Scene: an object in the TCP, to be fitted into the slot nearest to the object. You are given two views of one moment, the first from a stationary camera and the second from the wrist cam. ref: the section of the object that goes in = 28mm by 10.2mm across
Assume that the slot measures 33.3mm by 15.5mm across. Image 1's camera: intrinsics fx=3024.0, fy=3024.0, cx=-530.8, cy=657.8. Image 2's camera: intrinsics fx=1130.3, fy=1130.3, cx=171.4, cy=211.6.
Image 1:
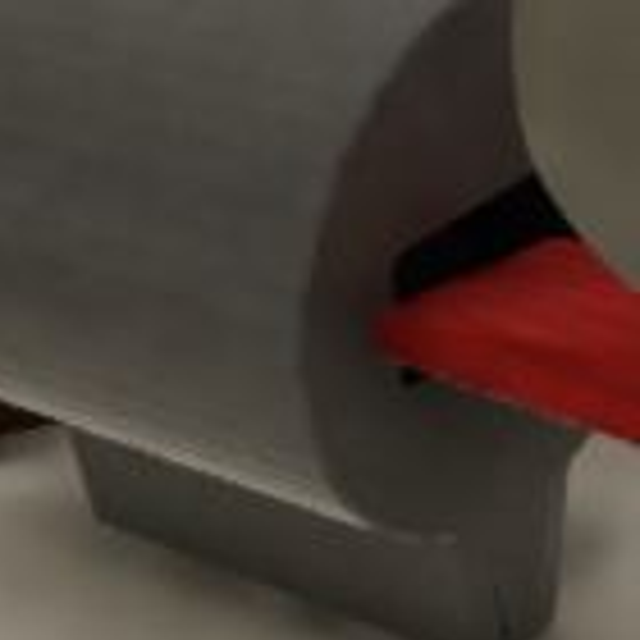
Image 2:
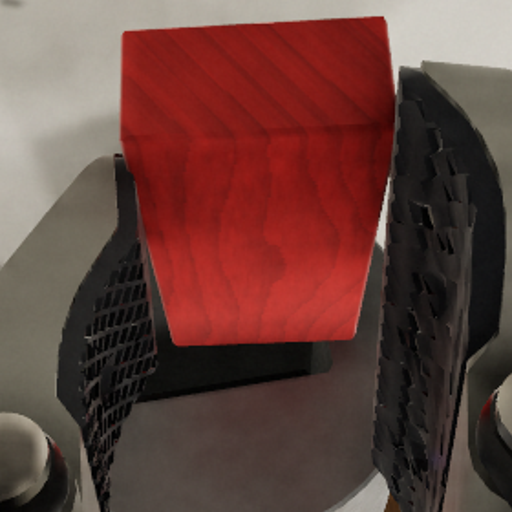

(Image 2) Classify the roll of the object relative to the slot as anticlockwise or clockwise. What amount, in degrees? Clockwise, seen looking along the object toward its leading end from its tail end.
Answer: clockwise, 8 degrees

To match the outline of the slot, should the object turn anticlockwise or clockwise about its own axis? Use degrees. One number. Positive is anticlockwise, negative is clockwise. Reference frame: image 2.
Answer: +8

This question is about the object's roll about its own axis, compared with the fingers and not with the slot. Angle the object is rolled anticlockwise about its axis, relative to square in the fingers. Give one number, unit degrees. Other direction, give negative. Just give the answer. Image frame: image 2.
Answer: +2

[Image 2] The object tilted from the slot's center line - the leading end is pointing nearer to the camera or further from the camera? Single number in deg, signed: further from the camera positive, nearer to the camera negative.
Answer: +2

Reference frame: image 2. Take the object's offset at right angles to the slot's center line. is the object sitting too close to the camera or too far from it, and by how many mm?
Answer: too far from the camera, 1 mm

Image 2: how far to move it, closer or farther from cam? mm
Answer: closer, 1 mm

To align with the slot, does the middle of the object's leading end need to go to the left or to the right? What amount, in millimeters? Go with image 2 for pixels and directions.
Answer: left, 7 mm

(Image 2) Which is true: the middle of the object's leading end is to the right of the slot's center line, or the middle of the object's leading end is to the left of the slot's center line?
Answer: right
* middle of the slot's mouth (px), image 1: (502, 260)
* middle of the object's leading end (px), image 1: (463, 295)
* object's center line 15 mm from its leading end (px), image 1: (585, 324)
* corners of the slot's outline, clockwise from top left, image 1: (391, 258), (602, 130), (606, 262), (401, 392)
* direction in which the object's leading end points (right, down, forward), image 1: [-0.56, -0.29, 0.78]
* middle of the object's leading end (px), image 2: (262, 329)
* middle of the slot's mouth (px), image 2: (218, 342)
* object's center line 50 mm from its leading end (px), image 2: (258, 164)
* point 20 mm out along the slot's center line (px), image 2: (211, 285)
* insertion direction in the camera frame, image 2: [0.08, 0.50, 0.86]
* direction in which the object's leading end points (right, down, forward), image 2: [0.08, 0.47, 0.88]
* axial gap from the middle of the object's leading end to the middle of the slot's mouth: 1 mm
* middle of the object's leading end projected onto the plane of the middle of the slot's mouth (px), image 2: (262, 330)
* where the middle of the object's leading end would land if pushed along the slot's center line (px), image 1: (458, 294)
